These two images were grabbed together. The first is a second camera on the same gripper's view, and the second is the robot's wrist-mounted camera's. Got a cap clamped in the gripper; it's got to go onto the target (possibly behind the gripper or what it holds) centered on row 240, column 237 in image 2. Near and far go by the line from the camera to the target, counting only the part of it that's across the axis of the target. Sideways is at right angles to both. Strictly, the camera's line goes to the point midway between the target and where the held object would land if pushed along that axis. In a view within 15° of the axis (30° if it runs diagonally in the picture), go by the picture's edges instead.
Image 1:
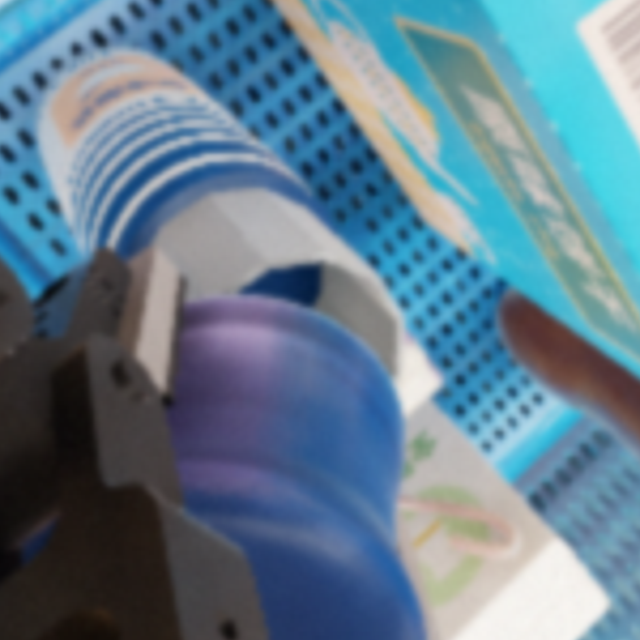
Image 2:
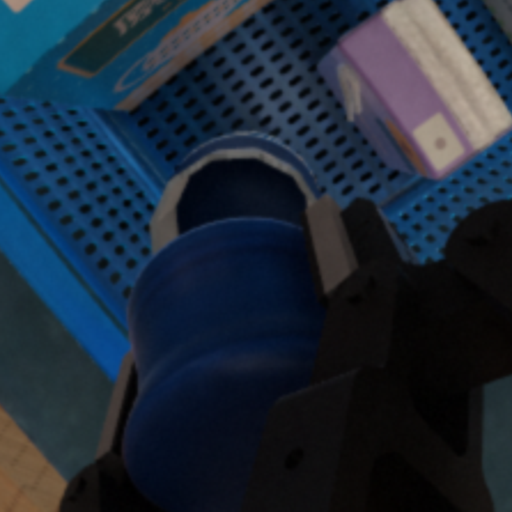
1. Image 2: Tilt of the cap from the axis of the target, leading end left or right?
left
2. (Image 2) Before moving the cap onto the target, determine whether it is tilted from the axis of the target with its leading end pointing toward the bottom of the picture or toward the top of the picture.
up
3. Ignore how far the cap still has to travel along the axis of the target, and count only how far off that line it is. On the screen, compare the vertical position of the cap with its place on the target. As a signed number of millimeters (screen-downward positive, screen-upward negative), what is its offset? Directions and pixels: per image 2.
+13.0 mm
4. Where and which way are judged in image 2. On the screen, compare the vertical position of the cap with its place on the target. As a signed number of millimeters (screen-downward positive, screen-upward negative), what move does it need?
-13.0 mm
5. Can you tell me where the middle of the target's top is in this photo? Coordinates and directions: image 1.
(296, 368)
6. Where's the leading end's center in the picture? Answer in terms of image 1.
(245, 430)
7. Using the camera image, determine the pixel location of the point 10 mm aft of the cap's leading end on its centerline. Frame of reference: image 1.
(236, 481)
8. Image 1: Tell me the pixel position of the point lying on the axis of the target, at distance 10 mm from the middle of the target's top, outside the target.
(318, 398)
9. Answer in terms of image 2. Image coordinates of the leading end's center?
(239, 312)
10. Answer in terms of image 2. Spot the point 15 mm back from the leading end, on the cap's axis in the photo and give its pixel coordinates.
(250, 363)
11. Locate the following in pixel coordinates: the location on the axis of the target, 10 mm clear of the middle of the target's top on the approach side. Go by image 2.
(236, 248)
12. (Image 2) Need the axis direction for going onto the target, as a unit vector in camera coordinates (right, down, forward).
[0.00, -0.35, 0.94]
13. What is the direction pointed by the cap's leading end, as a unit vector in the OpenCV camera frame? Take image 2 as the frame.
[-0.17, -0.70, 0.70]
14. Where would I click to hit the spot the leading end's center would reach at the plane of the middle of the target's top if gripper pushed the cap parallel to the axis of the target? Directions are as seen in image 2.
(241, 295)
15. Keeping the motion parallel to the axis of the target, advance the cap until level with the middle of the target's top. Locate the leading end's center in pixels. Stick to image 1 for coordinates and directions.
(219, 383)
